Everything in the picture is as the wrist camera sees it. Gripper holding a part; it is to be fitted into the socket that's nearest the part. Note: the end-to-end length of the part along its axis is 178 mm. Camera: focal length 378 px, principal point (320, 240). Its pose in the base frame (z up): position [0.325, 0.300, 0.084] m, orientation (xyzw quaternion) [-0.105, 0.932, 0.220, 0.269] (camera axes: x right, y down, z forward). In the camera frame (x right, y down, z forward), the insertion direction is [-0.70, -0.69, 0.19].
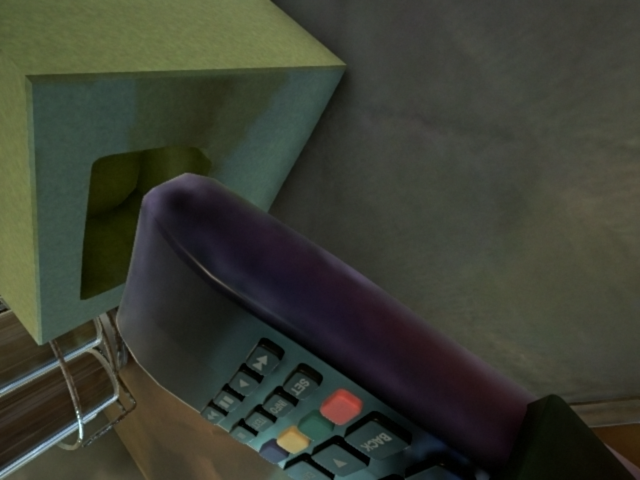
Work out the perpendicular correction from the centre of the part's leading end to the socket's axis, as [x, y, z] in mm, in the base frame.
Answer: [0.6, 1.1, -4.9]
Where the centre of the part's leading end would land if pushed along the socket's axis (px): (127, 226)
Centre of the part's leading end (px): (145, 247)
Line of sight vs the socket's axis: 61°

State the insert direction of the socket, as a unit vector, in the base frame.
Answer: [0.88, -0.47, 0.00]

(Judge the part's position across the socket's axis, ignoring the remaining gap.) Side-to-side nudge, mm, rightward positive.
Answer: 3.5 mm

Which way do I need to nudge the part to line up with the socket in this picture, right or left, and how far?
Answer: Right, 3.5 mm
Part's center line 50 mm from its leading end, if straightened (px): (312, 434)

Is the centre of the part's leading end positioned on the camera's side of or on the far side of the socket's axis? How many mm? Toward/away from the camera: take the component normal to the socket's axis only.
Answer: Camera's side, 3.6 mm

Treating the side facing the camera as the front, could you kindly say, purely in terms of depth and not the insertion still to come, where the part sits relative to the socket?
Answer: In front of it

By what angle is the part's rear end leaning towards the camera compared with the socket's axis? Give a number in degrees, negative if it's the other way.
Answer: -9
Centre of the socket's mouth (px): (147, 222)

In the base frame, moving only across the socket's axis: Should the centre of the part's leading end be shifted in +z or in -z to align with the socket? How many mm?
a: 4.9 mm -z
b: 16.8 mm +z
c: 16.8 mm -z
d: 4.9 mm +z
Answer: a
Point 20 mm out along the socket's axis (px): (204, 286)

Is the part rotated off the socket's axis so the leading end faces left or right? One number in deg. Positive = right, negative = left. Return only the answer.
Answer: -13
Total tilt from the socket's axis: 16°
